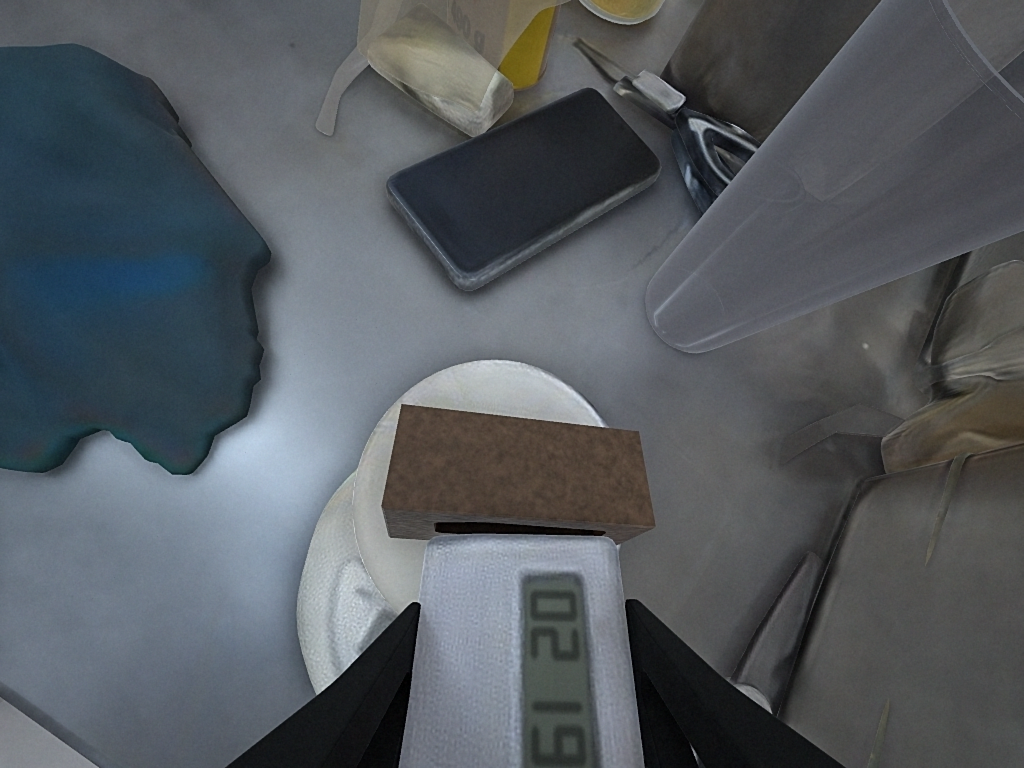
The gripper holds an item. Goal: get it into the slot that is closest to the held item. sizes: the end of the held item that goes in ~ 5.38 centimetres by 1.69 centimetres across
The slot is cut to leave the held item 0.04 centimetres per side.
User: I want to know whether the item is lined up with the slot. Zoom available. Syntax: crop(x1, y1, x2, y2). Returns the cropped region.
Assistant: crop(300, 290, 760, 750)
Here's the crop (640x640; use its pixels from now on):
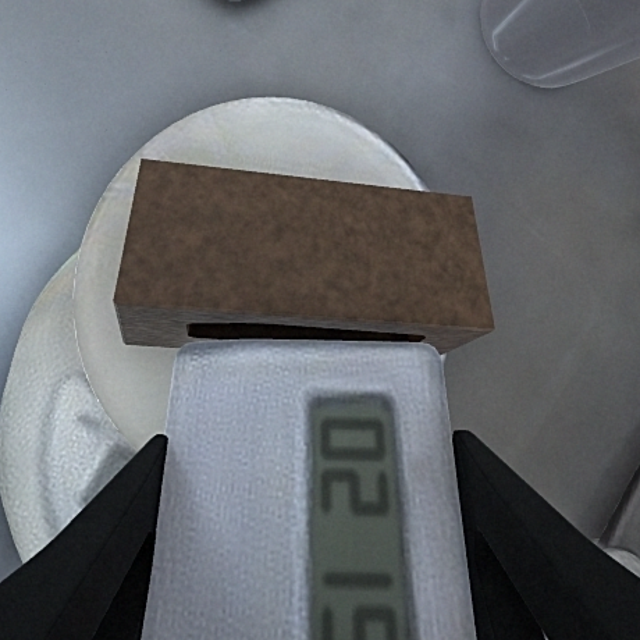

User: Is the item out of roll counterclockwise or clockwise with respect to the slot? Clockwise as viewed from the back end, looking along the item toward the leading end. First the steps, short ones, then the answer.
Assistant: Across its leading end, its midline runs from [183, 344] to [434, 348]
Matched to the slot, that would run from [181, 338] to [426, 354]
So it's rolled about 12° counterclockwise
So: counterclockwise

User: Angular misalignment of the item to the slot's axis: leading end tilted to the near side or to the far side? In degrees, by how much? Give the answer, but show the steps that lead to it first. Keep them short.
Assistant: If it were straight, the item would be seen about 78° from end-on
It's seen about 78° from end-on
Its back end leans 78 - 78 = 0°
So: 0°

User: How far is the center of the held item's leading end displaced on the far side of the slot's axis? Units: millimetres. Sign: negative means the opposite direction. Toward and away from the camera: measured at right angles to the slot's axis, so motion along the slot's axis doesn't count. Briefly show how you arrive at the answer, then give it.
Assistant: Leading end at [308, 346], slot at [307, 336]
Gap along the axis ≈ 4.5 mm
Pushed straight in, it lands at [308, 324]
Its miss has a component of 12.1 px to the near side
Scale that way ≈ 1.11 px/mm
Offset = 12.1 / 1.11 = 10.9 mm
So: -10.9

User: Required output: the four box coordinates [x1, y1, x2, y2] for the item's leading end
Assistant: [181, 336, 435, 356]

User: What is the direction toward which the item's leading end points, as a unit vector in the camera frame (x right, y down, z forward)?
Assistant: [0.02, -0.83, 0.55]
